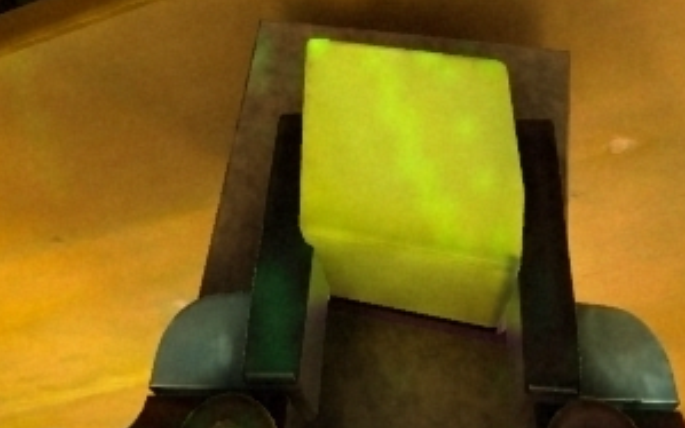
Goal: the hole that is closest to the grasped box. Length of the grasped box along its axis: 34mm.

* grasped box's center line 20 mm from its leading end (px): (406, 180)

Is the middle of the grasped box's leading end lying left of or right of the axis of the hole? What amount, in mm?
0.6 mm left

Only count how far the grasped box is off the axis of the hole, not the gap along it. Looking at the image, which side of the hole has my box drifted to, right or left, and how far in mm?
Left, 0.6 mm

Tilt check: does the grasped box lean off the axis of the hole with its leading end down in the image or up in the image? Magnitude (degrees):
4 deg down
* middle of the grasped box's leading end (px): (408, 222)
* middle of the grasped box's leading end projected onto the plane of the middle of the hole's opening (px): (408, 224)

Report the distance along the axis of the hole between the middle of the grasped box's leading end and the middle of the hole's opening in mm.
Hard to tell from nearly end-on: probably 0 to 4 mm. A look from the side would settle it.
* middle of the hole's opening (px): (411, 222)
